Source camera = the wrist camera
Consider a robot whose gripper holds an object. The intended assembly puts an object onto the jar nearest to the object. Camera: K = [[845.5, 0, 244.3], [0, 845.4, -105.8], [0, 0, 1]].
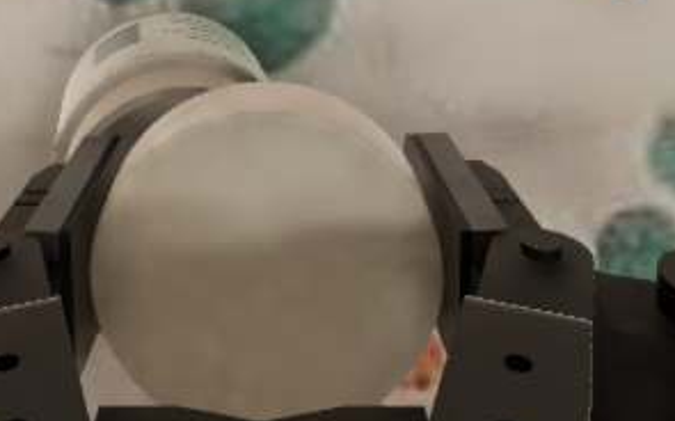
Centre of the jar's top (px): (181, 203)
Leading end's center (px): (265, 237)
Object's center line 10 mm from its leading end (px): (265, 272)
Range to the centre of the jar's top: 16.1 cm
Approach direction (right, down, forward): [-0.14, -0.10, 0.98]
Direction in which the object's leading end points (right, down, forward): [0.03, -0.12, 0.99]
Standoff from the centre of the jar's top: 19 mm
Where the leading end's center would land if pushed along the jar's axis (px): (247, 183)
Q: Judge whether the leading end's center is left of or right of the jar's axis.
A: Right
